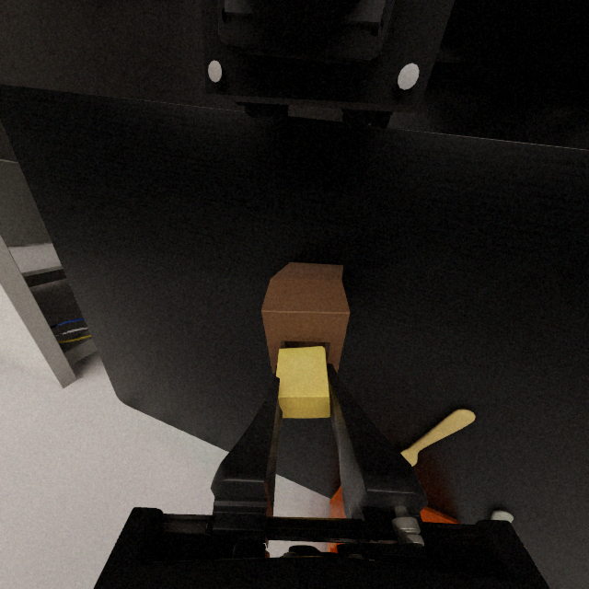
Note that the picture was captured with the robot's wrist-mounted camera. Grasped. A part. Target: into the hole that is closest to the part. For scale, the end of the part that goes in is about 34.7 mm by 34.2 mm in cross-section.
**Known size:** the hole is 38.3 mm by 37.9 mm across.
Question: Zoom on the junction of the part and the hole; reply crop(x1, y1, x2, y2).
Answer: crop(230, 310, 350, 430)
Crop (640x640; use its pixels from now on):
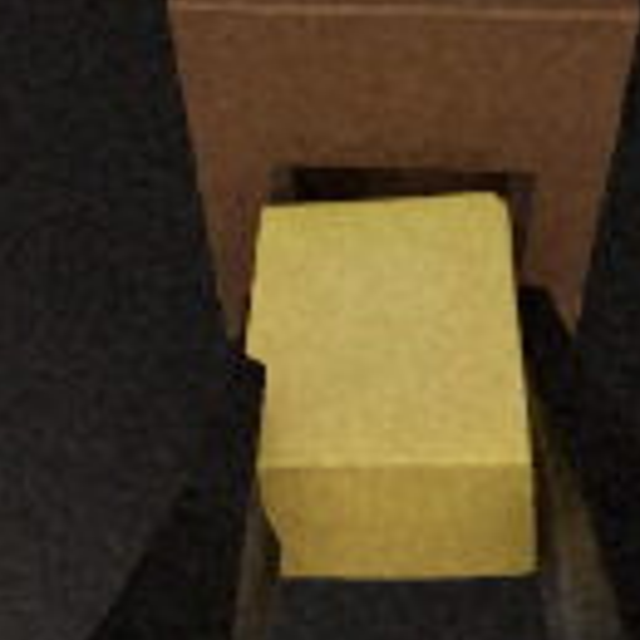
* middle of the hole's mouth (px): (399, 246)
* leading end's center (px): (395, 266)
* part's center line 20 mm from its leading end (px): (397, 400)
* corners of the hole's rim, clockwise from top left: (266, 163), (536, 172), (515, 319), (282, 310)
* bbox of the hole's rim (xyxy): [266, 163, 536, 319]
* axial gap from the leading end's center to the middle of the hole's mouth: 4.5 mm
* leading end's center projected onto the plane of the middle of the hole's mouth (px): (395, 240)

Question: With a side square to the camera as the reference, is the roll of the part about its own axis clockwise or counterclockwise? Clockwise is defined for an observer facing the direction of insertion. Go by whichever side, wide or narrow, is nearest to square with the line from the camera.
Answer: counterclockwise

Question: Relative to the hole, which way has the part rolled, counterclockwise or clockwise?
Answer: counterclockwise

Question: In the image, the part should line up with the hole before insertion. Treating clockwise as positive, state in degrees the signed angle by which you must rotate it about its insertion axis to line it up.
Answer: +7°

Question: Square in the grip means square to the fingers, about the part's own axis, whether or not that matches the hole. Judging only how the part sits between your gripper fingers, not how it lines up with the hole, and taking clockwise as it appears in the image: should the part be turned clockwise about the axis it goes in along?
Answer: Yes

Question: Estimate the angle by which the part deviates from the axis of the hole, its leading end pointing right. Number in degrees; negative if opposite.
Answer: -2

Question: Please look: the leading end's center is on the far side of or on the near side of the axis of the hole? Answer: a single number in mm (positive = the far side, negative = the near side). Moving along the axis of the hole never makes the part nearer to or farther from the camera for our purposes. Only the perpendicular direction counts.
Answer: -1.7
